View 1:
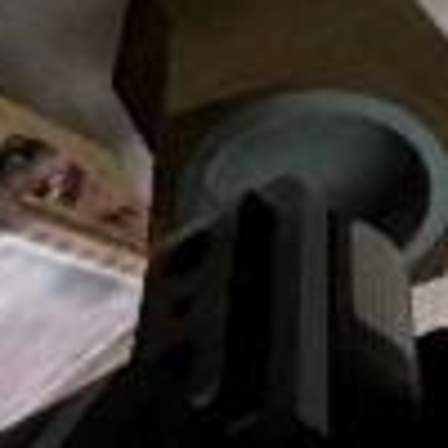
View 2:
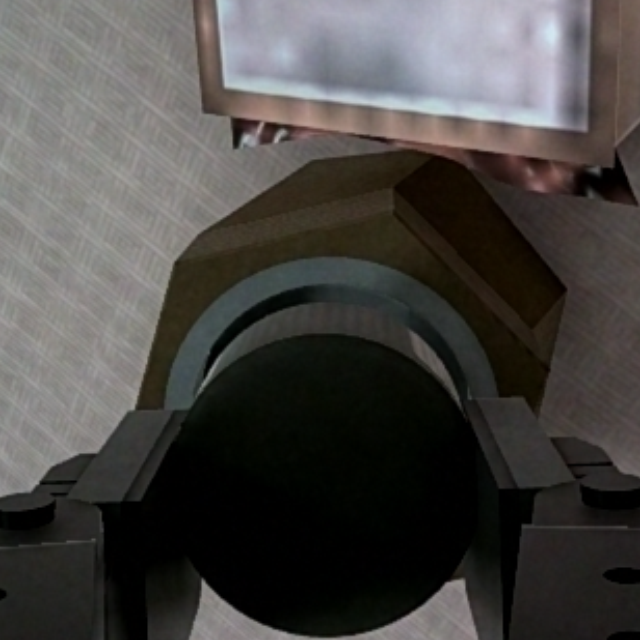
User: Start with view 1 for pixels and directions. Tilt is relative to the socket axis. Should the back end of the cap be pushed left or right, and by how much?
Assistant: Right, 4°

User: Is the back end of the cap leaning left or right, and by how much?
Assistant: Left, 4°

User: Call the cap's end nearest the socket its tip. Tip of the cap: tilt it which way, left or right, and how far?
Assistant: 4° to the left

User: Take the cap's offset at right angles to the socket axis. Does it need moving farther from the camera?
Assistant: No.

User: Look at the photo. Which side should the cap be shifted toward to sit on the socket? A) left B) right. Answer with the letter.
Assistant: B

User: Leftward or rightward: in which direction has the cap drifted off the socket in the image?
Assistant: Leftward

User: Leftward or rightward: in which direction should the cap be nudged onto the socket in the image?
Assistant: Rightward
